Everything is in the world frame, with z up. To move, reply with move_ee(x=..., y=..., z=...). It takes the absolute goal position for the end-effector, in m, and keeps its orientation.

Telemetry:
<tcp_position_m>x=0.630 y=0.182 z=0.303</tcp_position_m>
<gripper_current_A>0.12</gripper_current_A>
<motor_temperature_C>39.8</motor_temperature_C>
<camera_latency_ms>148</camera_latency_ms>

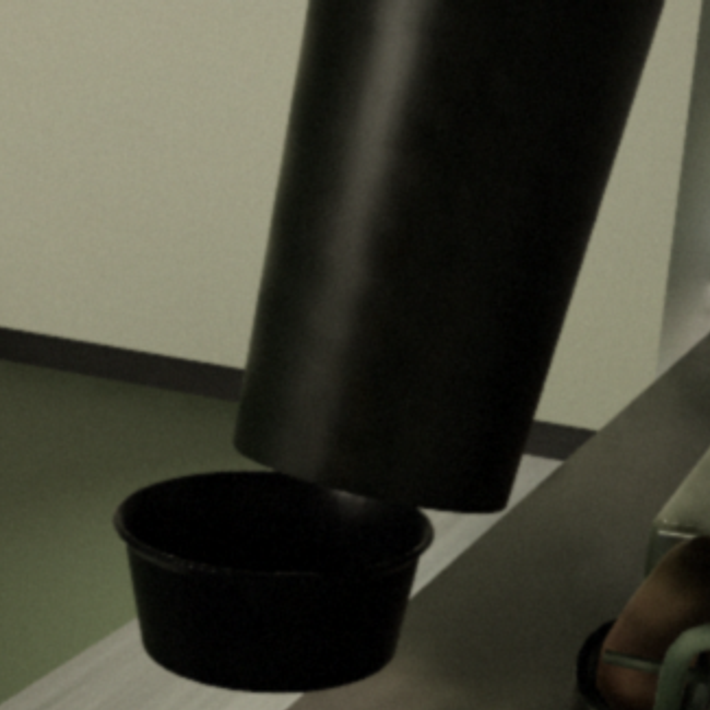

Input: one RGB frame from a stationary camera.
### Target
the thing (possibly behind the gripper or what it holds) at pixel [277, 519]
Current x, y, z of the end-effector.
x=0.630 y=0.182 z=0.303
